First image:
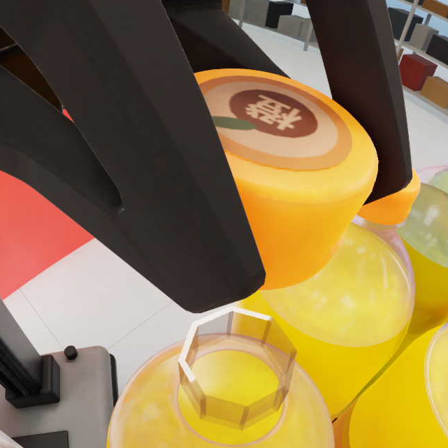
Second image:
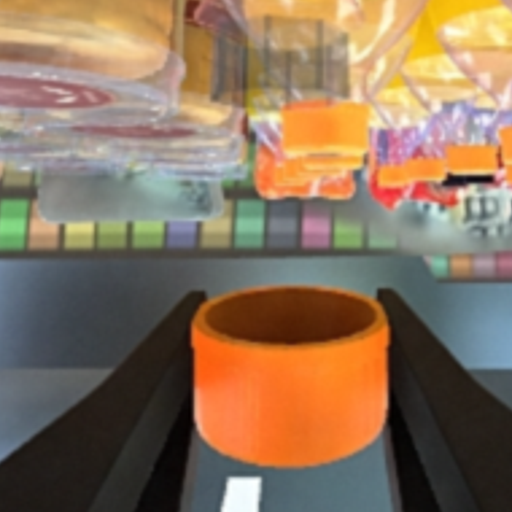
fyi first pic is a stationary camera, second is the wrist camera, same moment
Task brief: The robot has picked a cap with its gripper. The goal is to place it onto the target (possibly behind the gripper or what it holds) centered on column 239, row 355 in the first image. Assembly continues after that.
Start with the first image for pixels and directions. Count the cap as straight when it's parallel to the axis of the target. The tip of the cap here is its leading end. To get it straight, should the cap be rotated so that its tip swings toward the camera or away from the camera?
Toward the camera
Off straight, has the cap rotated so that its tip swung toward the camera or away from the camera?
Away from the camera
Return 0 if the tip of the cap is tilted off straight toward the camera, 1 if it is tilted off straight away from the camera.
1
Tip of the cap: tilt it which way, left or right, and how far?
7° to the right
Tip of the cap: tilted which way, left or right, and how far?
7° to the left
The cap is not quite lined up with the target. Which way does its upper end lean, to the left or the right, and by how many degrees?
To the right, 7°
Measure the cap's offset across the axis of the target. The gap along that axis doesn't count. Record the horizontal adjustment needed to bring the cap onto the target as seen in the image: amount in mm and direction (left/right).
4 mm right
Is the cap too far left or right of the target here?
left
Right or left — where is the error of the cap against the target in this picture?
Left
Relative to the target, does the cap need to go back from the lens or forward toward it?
Forward toward the lens, 7 mm.
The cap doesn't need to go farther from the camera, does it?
No, it doesn't.
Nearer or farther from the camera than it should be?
farther
